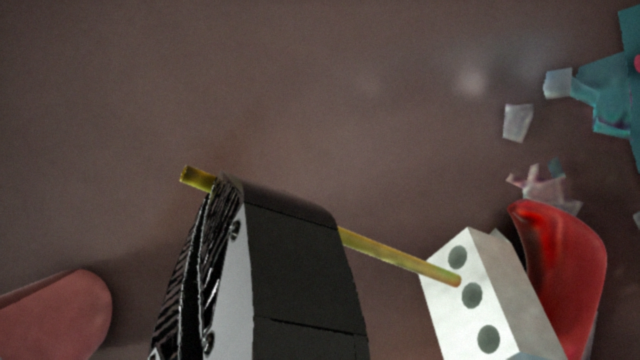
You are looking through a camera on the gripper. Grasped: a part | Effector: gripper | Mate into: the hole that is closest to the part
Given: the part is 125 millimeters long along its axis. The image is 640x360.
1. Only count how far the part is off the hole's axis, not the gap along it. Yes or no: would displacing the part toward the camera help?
Yes
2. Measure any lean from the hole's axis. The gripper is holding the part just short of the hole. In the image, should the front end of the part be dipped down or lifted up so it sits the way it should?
up
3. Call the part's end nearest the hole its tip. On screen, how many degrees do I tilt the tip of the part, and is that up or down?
3°, up
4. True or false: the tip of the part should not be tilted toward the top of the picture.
False
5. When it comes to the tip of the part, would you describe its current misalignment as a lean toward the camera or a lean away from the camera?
Toward
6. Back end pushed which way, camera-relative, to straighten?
Toward the camera.
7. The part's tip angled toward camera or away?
toward
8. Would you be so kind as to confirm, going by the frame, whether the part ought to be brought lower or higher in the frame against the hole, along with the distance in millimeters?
Lower, 4.0 mm
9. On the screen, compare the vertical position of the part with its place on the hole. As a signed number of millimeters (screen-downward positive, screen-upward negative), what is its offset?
-4.0 mm
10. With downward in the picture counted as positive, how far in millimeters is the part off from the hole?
-4.0 mm
